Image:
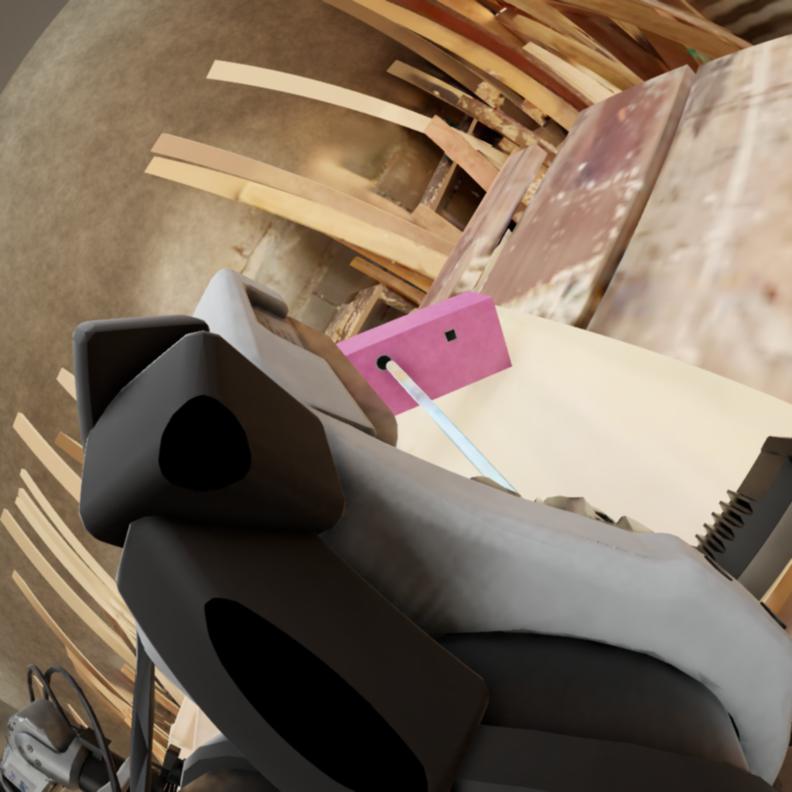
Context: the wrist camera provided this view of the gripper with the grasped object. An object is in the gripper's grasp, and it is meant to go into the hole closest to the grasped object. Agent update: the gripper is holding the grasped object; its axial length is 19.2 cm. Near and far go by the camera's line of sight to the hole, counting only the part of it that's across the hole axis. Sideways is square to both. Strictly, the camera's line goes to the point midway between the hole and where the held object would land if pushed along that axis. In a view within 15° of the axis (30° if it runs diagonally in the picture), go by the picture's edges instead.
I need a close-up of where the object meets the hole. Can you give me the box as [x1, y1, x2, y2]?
[330, 310, 430, 410]
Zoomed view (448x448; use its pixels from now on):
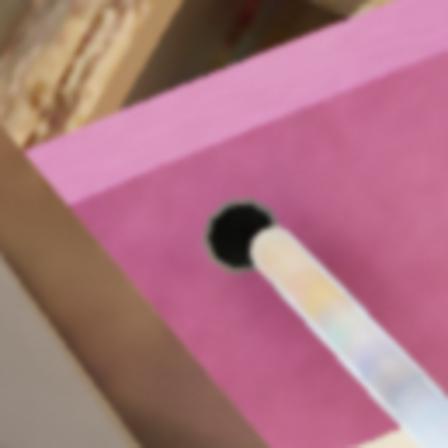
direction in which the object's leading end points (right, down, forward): [-0.34, -0.42, 0.84]
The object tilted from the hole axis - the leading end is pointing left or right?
left
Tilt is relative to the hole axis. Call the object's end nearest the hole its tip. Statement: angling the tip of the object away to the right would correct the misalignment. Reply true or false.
true
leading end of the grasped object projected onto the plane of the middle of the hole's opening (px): (266, 241)
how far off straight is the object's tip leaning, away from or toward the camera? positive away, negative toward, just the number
-11°
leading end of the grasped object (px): (268, 244)
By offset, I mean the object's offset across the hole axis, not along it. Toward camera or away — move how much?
2.6 mm toward the camera.
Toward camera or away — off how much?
2.6 mm away from the camera.
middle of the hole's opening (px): (242, 236)
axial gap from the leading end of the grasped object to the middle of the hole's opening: 0.0015 m
